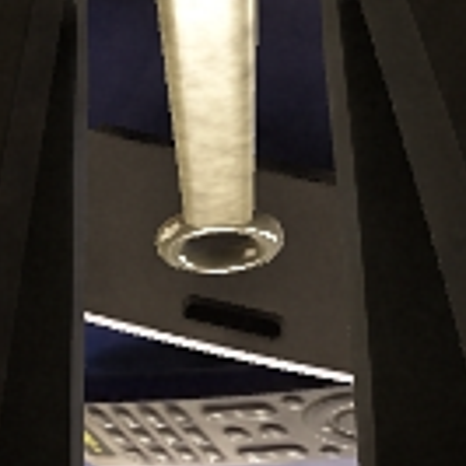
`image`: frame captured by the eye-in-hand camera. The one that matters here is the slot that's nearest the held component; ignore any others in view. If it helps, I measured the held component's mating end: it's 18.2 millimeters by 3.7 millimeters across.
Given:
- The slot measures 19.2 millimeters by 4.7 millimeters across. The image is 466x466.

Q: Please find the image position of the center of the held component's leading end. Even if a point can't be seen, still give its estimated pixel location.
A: (221, 265)
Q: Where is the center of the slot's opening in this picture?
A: (232, 316)
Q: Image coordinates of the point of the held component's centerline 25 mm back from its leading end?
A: (217, 189)
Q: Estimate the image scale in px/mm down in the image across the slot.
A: 5.4
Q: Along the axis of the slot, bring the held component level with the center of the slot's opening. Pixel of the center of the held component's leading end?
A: (221, 290)
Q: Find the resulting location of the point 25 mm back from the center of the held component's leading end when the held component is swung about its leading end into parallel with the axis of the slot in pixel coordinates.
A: (220, 235)
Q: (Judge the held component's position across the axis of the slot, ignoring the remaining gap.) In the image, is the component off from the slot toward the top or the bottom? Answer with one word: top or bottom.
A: top
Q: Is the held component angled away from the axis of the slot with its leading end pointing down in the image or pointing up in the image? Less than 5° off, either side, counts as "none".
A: down
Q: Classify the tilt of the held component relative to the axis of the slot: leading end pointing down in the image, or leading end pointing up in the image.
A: down
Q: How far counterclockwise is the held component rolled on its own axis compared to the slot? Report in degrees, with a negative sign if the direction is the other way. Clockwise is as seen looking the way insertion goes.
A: 17
